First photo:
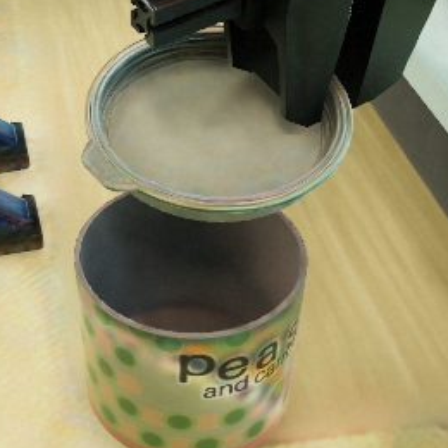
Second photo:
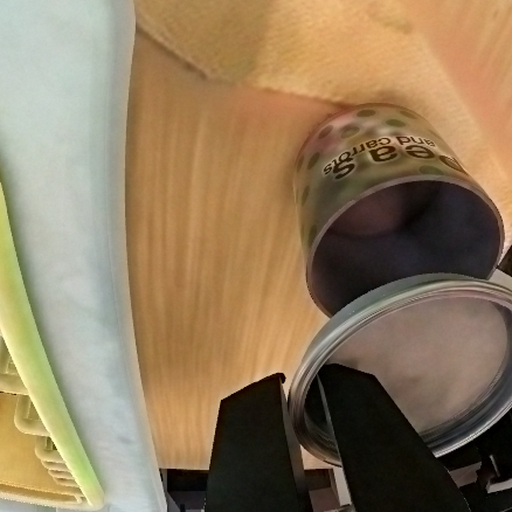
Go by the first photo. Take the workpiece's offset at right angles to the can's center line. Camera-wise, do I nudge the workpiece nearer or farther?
nearer
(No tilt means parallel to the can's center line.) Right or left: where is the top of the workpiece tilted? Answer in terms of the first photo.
right
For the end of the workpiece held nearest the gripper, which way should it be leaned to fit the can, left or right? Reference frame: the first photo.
left
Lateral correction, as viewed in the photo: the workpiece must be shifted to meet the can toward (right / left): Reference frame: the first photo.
Left
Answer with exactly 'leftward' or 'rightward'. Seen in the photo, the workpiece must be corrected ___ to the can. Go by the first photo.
leftward
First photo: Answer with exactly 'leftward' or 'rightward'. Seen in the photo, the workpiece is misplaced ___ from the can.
rightward
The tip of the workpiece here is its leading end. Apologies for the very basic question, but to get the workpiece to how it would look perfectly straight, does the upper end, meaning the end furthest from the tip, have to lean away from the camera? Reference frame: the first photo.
Yes
